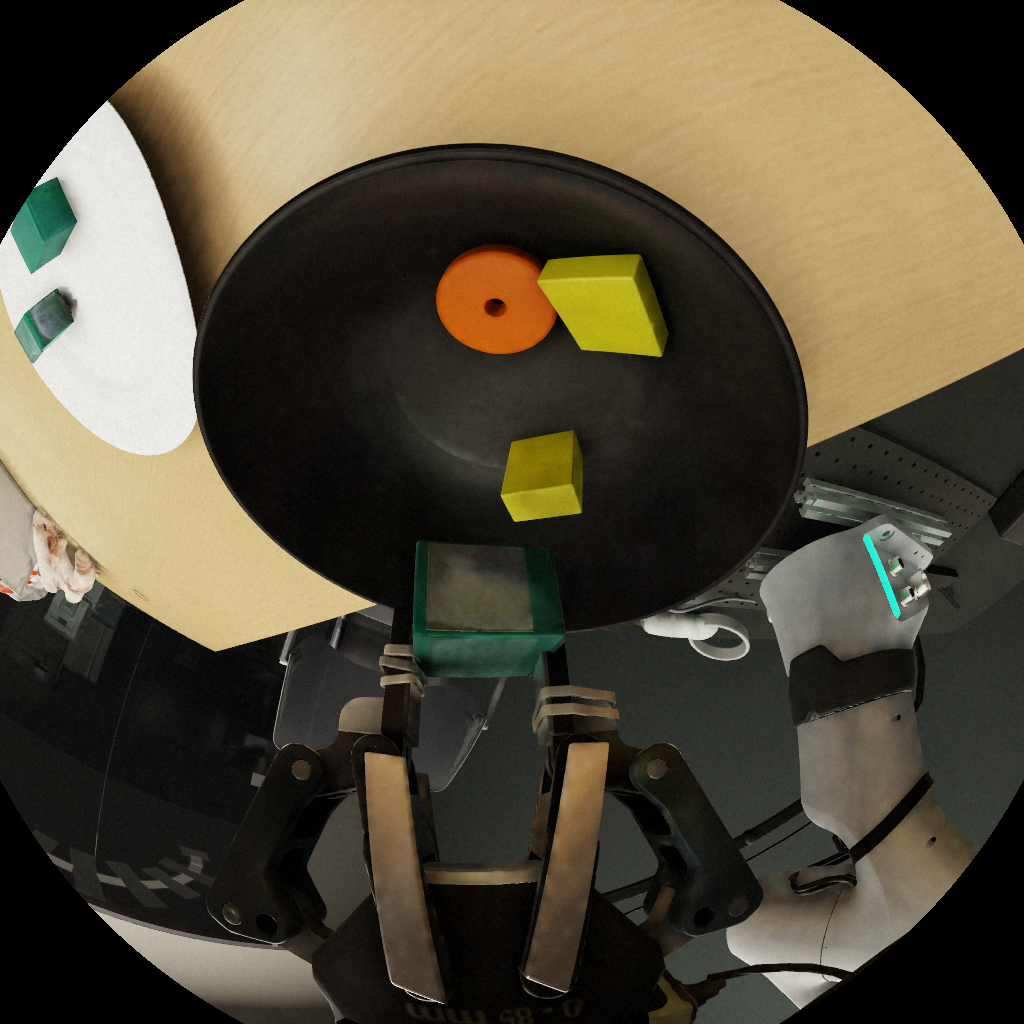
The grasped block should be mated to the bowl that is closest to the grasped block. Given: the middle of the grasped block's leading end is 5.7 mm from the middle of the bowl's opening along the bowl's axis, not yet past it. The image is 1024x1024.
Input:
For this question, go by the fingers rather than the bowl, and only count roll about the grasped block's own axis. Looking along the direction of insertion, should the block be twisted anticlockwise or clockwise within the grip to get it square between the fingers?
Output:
anticlockwise
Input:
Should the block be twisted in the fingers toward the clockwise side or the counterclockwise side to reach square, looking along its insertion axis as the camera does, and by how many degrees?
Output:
the counterclockwise side, 8 degrees
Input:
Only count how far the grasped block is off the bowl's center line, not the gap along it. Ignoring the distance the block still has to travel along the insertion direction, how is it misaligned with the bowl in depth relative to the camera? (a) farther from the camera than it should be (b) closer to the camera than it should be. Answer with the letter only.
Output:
a
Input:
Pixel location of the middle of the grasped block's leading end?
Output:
[476, 576]
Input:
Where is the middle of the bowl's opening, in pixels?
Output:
[475, 515]
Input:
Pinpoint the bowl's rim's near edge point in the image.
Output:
[543, 167]
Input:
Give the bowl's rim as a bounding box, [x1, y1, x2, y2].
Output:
[201, 161, 795, 631]
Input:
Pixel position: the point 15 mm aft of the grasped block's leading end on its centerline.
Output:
[478, 621]
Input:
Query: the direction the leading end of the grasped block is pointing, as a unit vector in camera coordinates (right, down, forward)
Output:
[-0.08, -0.79, 0.61]
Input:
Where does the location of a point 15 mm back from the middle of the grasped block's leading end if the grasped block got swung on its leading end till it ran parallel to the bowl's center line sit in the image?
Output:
[469, 621]
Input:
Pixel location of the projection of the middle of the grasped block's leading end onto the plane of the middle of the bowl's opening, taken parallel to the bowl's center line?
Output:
[479, 561]
